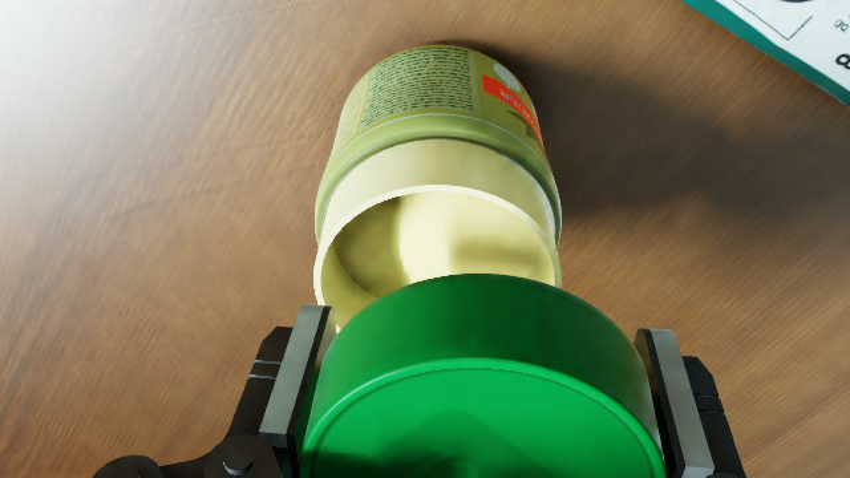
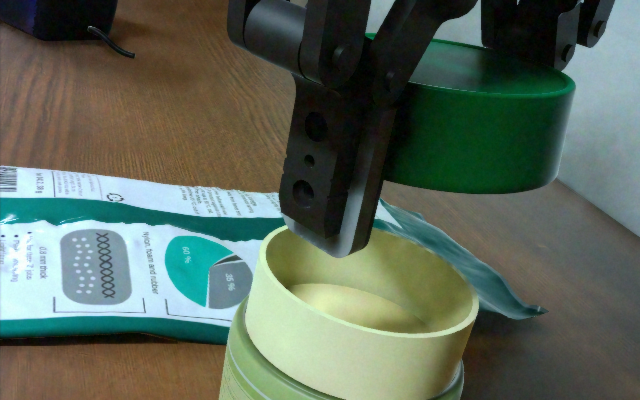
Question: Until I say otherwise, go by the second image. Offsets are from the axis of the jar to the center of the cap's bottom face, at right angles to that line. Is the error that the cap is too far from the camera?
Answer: Yes
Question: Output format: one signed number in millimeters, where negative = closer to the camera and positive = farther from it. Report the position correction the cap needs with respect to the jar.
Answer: -8.0
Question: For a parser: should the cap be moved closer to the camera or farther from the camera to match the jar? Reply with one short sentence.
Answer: It should be moved closer to the camera.
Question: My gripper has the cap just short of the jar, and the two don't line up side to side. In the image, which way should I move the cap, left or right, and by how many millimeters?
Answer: Left, 4.8 mm
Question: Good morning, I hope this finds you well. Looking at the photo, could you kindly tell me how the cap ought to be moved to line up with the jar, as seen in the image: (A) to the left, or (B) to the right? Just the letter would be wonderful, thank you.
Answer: A
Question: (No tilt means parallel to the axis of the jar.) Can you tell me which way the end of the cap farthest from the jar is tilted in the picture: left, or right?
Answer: Left
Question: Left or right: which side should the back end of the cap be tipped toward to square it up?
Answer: Right
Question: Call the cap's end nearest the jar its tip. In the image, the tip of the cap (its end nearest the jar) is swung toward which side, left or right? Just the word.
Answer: right
